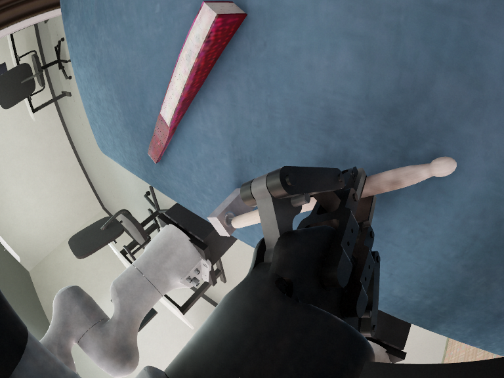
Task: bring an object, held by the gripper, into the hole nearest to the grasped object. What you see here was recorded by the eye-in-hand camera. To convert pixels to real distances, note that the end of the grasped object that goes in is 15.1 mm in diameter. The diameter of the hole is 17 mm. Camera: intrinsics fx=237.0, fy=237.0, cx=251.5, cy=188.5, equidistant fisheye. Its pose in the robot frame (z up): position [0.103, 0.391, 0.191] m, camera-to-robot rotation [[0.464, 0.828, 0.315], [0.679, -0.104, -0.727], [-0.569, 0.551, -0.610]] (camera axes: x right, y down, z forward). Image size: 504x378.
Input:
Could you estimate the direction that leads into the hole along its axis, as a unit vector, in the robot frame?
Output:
[0.00, -1.00, 0.00]
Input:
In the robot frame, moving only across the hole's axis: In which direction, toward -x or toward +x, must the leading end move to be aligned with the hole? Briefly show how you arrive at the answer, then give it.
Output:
Move toward the bottom of the picture ≈ -4.4 mm, along [0.78, 0.00, 0.62]
Move further from the camera ≈ -4.0 mm, along [0.62, 0.00, -0.78]
x: -4.4 × 0.78 + -4.0 × 0.62 = -5.9 mm
Answer: -x
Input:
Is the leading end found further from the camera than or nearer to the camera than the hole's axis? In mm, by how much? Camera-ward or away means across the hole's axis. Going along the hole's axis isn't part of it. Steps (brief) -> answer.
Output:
Leading end at (235, 222), hole at (230, 219)
Gap along the axis ≈ 5.6 mm
Pushed straight in, it lands at (232, 222)
Its miss has a component of 2.5 px further from the camera
Scale that way ≈ 0.63 px/mm
Offset = 2.5 / 0.63 = 4.0 mm
Answer: 4.0 mm further
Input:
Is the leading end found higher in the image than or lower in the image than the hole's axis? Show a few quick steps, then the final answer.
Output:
Leading end at (235, 222), hole at (230, 219)
Gap along the axis ≈ 5.6 mm
Pushed straight in, it lands at (232, 222)
Its miss has a component of 3.5 px toward the bottom of the picture
Scale that way ≈ 0.8 px/mm
Offset = 3.5 / 0.8 = 4.4 mm
Answer: lower
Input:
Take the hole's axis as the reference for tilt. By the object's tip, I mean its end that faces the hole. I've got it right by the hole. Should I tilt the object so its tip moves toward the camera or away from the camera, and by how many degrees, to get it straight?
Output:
Tip toward the camera, 3°
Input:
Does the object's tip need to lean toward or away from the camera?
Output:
It needs to lean toward the camera.
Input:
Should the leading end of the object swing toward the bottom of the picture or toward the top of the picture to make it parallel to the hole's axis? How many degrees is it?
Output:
8 degrees up
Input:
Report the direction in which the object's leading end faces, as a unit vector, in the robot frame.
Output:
[0.14, -0.99, 0.06]
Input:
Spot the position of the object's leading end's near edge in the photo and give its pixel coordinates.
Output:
(230, 223)
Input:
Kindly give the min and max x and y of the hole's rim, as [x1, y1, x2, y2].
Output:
[224, 212, 235, 226]
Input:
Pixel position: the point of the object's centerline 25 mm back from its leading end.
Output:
(248, 219)
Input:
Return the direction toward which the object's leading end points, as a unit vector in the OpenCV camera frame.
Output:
[-0.64, 0.25, 0.73]
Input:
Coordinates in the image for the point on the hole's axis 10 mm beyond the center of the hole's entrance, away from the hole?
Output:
(235, 219)
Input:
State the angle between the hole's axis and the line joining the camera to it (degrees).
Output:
37
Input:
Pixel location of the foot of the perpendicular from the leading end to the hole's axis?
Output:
(232, 219)
